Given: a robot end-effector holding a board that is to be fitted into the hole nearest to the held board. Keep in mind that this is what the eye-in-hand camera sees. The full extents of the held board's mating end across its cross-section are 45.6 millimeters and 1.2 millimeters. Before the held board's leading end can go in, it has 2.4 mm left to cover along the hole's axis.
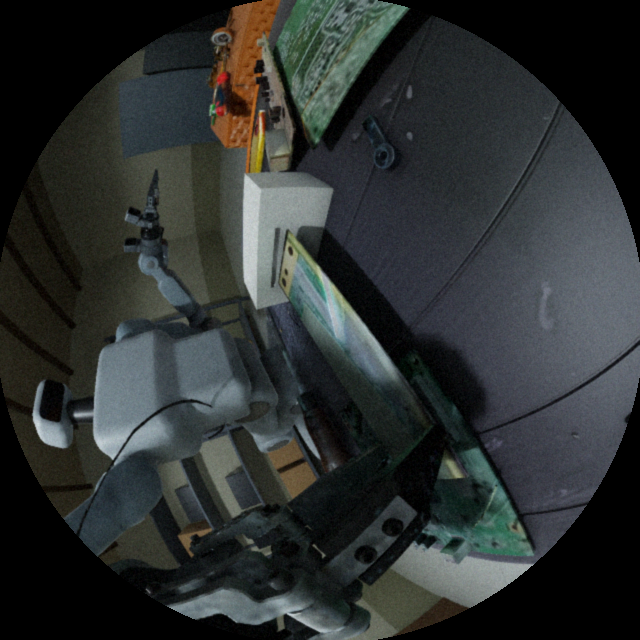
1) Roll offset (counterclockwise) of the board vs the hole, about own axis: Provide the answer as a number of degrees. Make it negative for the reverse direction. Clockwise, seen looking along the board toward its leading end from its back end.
+0.5

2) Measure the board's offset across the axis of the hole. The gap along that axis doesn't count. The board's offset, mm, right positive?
5 mm

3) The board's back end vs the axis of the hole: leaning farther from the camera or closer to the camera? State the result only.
Farther

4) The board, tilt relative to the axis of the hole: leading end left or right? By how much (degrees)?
0.7 deg left

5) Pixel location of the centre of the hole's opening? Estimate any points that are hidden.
x=274, y=260

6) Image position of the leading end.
x=282, y=258

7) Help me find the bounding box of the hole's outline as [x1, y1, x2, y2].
[270, 227, 280, 288]

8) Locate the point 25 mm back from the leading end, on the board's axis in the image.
x=300, y=284

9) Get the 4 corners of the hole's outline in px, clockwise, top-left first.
x=275, y=228, x=280, y=227, x=275, y=287, x=270, y=288

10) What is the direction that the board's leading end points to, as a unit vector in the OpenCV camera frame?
[-0.52, -0.76, 0.40]

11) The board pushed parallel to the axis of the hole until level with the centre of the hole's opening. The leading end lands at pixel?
x=280, y=256

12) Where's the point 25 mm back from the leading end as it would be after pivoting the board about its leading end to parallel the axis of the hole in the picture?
x=298, y=282
